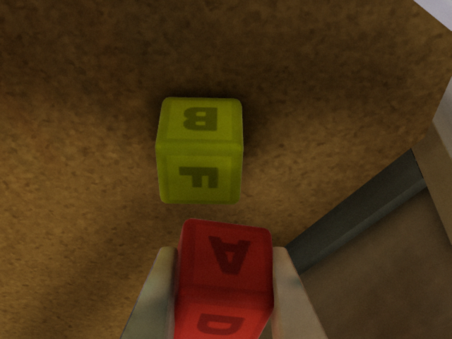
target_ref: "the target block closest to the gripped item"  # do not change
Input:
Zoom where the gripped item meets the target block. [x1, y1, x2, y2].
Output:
[100, 89, 350, 339]
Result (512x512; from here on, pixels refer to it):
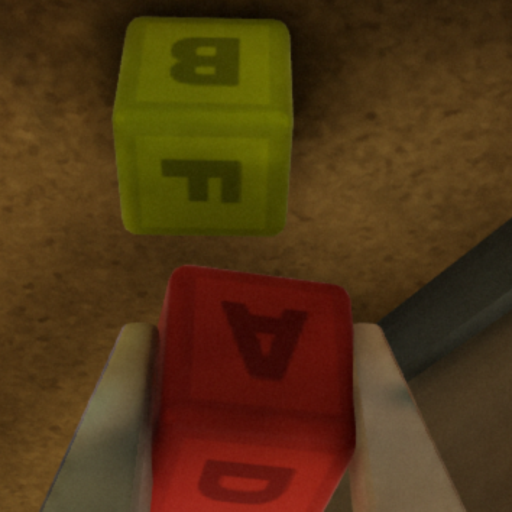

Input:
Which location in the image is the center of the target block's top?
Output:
(202, 184)

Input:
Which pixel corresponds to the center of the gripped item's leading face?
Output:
(245, 322)

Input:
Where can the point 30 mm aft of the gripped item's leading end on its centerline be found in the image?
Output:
(245, 460)

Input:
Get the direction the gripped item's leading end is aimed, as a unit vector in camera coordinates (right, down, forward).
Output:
[-0.01, -0.69, 0.72]

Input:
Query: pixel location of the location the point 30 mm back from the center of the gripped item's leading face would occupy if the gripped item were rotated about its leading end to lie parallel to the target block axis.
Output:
(244, 460)

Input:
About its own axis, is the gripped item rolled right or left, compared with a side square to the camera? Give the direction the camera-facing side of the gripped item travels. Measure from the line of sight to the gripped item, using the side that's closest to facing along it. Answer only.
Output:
right

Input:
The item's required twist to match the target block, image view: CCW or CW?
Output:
CCW

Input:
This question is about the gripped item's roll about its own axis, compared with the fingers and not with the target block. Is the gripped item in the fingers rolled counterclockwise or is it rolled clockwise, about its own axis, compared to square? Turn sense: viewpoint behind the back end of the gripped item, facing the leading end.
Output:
clockwise

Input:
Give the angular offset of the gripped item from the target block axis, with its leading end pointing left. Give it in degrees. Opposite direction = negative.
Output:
0

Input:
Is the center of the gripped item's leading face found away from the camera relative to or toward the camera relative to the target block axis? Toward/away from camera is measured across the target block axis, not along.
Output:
away

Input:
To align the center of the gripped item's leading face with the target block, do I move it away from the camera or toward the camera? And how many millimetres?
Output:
toward, 19 mm
